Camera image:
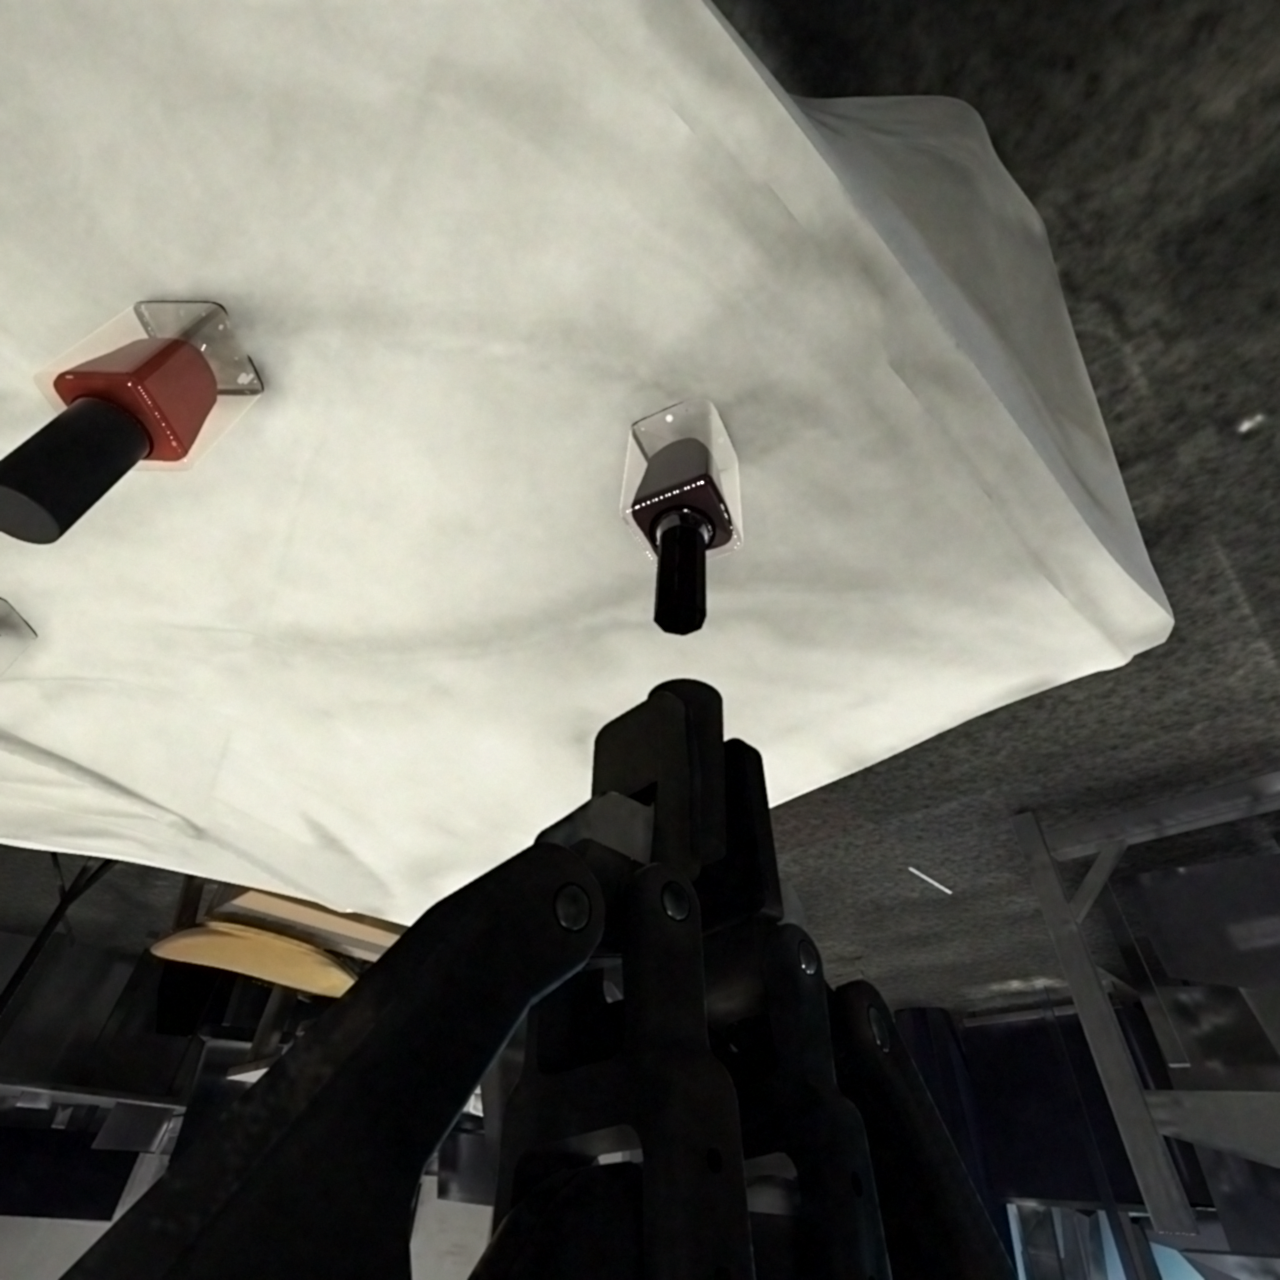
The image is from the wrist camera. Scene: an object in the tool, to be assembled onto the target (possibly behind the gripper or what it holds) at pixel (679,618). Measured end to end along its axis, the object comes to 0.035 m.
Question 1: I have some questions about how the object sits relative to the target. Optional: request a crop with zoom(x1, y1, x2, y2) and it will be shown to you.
zoom(590, 550, 760, 720)
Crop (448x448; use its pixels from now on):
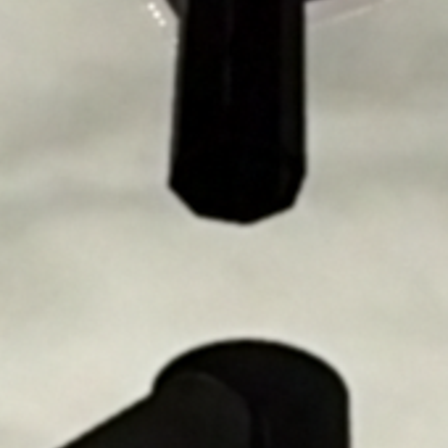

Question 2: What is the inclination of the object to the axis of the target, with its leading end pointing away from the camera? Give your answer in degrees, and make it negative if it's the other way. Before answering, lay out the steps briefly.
If it were straight, the object would be seen about 54° from end-on
It's seen about 54° from end-on
Its back end leans 54 - 54 = 0°
Final answer: 0

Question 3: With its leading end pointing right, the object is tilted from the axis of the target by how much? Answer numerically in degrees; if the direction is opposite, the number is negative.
0

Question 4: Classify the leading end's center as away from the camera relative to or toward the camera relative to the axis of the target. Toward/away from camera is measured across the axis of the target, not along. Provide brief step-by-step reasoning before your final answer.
Leading end at (249,397), target at (236,180)
Gap along the axis ≈ 20.9 mm
Pushed straight on, it lands at (253,212)
Its miss has a component of 32.1 px away from the camera
Scale that way ≈ 7.44 px/mm
Offset = 32.1 / 7.44 = 4.3 mm
Final answer: Away

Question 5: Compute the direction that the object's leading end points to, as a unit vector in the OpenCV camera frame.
[0.07, -0.75, 0.66]

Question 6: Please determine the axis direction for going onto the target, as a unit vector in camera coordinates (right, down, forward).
[0.06, -0.75, 0.66]
